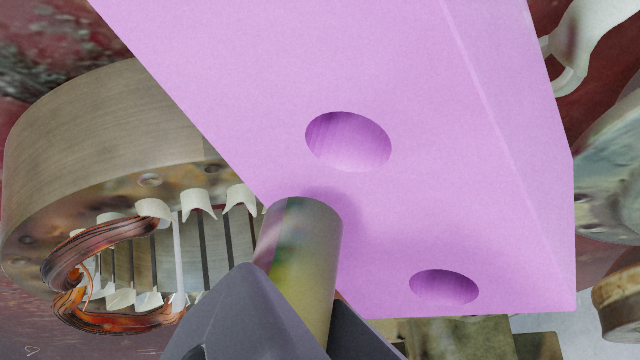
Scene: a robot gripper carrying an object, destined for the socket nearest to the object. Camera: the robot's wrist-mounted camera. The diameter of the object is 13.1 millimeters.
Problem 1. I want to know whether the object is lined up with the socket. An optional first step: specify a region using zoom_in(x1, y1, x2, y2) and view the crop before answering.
zoom_in(170, 40, 460, 330)
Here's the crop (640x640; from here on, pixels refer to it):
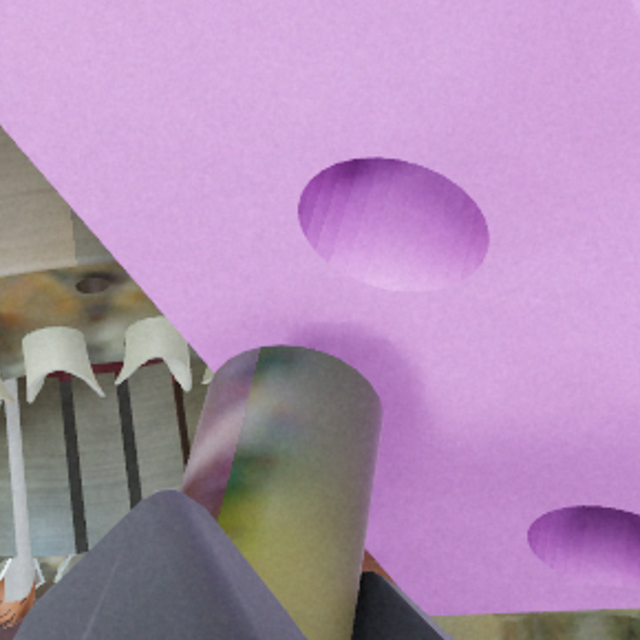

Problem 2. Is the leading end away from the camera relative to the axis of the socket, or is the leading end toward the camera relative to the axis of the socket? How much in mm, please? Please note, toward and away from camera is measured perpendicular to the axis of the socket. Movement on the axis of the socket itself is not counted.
Away, 8.5 mm

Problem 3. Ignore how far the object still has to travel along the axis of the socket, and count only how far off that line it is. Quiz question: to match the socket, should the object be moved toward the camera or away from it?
Toward it

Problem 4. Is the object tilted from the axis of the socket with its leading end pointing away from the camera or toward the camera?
Away

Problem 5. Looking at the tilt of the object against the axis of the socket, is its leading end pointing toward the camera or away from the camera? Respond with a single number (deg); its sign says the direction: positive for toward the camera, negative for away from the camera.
-8

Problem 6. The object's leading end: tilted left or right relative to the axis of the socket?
Left

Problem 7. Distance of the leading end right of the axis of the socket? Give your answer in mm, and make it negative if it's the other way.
-3.3

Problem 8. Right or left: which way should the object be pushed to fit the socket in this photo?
It should be pushed to the right.

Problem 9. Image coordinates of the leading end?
[295, 406]

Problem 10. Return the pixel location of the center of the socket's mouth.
[392, 228]

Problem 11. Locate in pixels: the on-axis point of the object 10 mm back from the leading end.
[272, 513]

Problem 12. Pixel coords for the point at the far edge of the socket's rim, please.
[374, 286]

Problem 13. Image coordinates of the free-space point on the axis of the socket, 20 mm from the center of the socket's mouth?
[331, 450]

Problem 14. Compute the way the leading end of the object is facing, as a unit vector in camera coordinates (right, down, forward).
[0.14, -0.69, 0.71]

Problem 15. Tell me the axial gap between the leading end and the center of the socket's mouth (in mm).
12.0 mm

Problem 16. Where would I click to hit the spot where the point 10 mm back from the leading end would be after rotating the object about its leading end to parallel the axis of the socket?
[261, 521]

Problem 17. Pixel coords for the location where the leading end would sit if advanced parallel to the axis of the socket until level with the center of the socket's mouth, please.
[332, 284]
